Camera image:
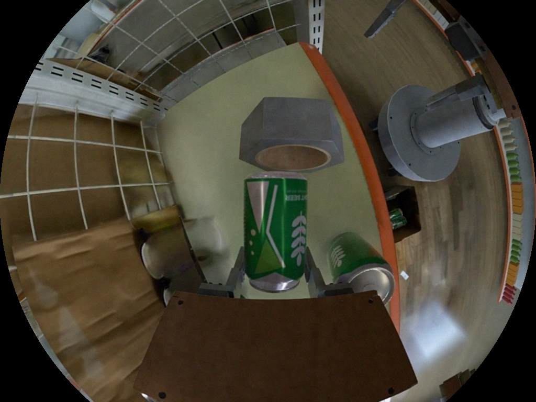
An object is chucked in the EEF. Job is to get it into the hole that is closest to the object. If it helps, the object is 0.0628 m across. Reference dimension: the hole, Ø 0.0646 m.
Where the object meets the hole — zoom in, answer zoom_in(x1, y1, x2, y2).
zoom_in(160, 110, 400, 350)
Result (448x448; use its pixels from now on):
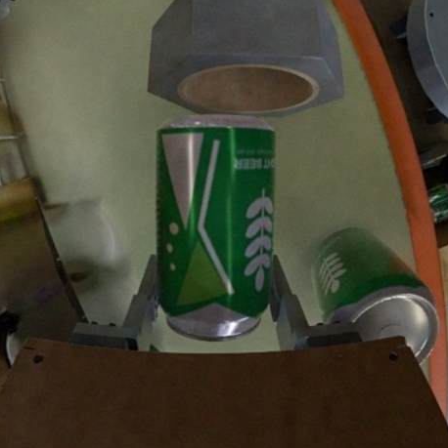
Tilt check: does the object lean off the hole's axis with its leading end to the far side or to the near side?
near side
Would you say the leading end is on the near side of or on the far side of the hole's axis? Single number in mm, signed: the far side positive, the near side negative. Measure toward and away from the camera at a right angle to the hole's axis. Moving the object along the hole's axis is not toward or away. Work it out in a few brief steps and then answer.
Leading end at (215, 119), hole at (248, 93)
Gap along the axis ≈ 11.1 mm
Pushed straight in, it lands at (216, 99)
Its miss has a component of 6.2 px to the far side
Scale that way ≈ 0.63 px/mm
Offset = 6.2 / 0.63 = 9.8 mm
=> 9.8
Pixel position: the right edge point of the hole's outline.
(311, 94)
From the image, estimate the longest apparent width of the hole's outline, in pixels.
130
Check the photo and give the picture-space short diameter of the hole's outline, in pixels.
44
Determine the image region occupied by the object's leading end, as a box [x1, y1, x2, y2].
[165, 113, 265, 123]
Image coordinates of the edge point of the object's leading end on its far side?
(217, 123)
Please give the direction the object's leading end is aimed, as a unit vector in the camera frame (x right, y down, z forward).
[0.01, -1.00, -0.05]
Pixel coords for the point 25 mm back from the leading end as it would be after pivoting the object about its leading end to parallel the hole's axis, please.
(214, 166)
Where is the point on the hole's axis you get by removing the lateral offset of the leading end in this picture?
(248, 114)
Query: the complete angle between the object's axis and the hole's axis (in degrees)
10
